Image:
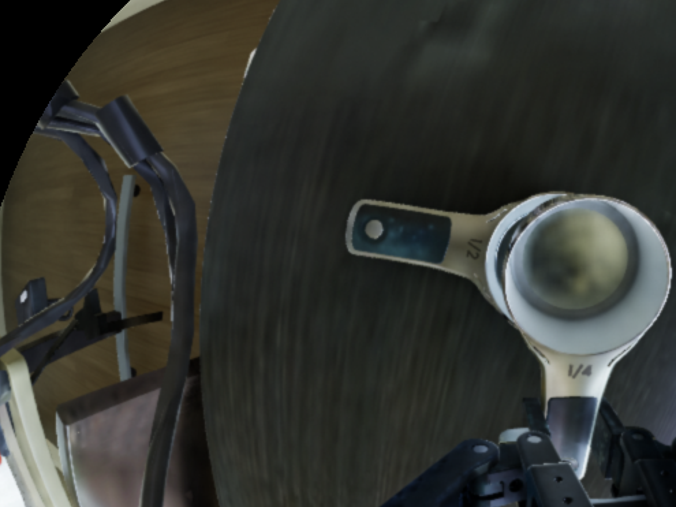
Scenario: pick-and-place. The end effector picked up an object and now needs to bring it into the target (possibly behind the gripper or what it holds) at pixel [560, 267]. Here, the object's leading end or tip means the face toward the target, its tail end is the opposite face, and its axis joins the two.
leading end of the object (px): (576, 260)
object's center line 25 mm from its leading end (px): (590, 282)
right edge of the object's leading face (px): (638, 264)
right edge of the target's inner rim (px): (630, 270)
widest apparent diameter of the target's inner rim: 144 px
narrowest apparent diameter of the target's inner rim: 142 px
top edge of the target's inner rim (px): (561, 194)
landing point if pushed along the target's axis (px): (563, 257)
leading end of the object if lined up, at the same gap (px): (573, 271)
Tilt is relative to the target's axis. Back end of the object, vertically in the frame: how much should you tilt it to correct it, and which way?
15°, up
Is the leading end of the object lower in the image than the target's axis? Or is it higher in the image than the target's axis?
higher
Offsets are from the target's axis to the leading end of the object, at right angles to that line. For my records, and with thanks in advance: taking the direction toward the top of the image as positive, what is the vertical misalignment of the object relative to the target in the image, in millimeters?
+5 mm
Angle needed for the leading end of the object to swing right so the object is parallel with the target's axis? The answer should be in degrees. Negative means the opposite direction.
0
